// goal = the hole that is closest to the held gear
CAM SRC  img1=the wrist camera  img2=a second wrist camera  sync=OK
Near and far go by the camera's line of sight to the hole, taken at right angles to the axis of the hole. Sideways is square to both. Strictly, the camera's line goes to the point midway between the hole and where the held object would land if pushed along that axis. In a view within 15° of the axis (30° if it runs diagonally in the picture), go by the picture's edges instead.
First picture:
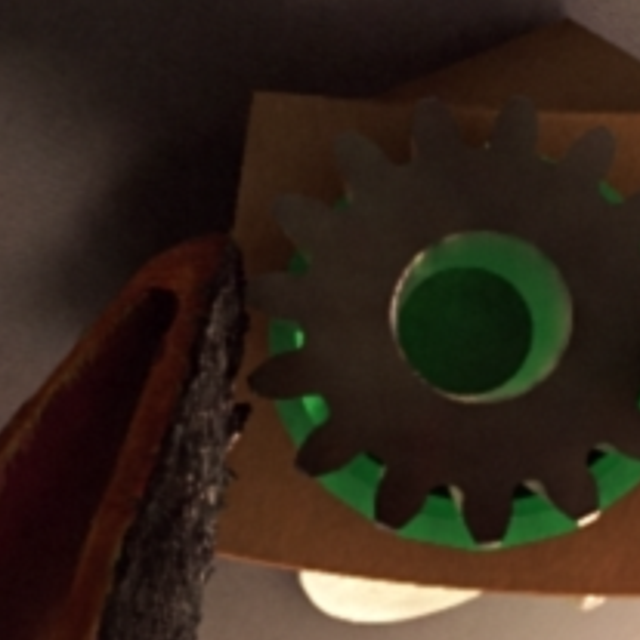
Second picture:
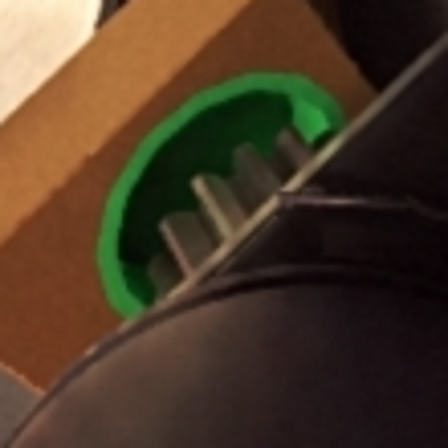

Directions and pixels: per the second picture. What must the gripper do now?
Swing the held gear's rear end 7.4° right and 2.7° closer to the camera, pivoting on its leading end. Shift the held gear 1.3 mm left and 1.9 mm closer to the camera. Then push it straight in.
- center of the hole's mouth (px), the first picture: [478, 348]
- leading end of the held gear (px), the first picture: [465, 331]
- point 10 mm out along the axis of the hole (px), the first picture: [473, 348]
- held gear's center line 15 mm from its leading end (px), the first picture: [474, 323]
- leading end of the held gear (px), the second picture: [265, 230]
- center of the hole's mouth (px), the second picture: [234, 206]
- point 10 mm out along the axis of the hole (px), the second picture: [264, 240]
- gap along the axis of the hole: 7.0 mm
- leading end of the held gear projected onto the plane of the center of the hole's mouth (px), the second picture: [244, 207]
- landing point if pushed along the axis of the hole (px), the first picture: [469, 332]

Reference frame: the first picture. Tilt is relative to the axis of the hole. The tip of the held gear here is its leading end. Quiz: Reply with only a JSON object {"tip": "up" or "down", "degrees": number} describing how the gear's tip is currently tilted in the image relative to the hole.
{"tip": "down", "degrees": 1.9}

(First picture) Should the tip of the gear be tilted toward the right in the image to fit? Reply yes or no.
yes

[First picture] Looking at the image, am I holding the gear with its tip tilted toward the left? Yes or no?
Yes
